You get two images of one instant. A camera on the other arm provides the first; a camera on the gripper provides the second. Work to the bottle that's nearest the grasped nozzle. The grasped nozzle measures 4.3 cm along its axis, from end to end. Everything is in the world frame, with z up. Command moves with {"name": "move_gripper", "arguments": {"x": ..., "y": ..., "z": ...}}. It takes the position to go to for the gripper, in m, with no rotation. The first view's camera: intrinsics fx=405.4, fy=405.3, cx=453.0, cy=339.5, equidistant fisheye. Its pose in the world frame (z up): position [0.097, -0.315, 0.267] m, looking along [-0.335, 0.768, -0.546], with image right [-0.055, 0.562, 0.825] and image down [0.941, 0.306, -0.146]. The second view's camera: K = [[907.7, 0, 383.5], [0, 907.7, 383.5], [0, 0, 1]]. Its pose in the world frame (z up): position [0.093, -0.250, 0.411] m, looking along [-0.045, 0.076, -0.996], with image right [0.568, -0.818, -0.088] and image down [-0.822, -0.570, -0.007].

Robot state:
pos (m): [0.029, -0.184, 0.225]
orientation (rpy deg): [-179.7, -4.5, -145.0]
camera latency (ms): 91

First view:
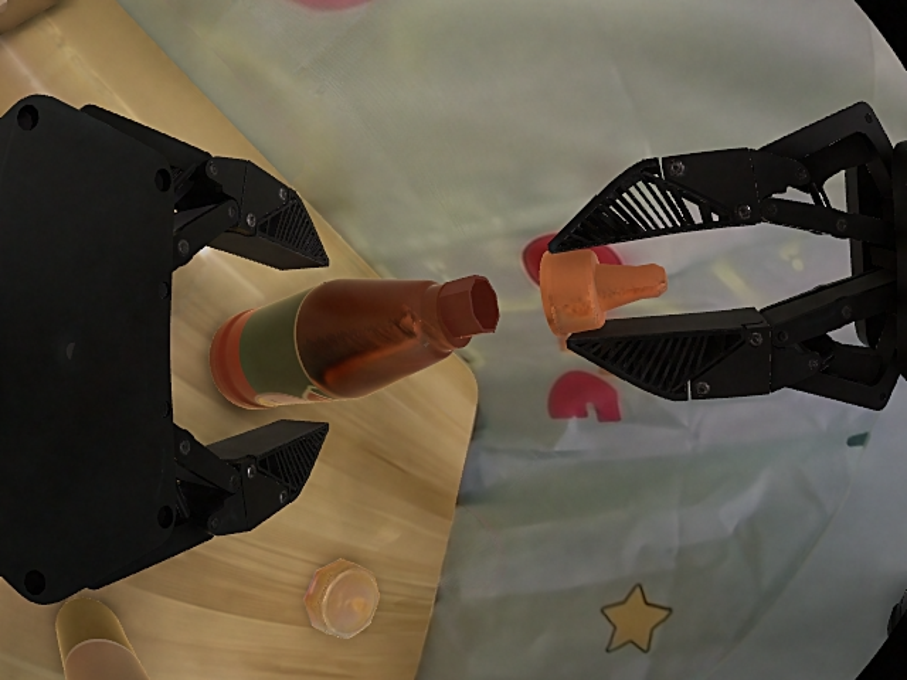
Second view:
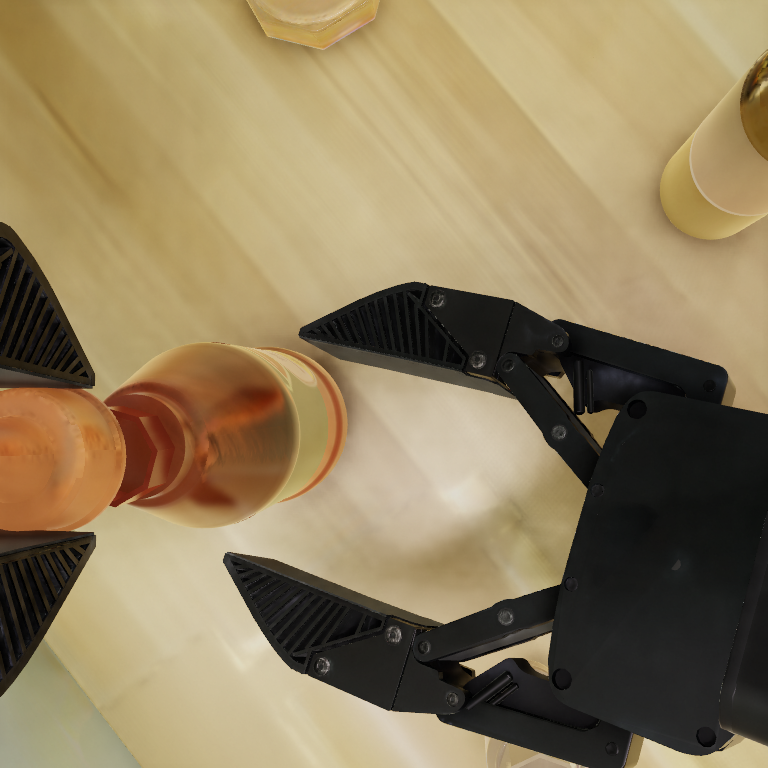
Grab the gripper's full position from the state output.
[0.029, -0.184, 0.225]
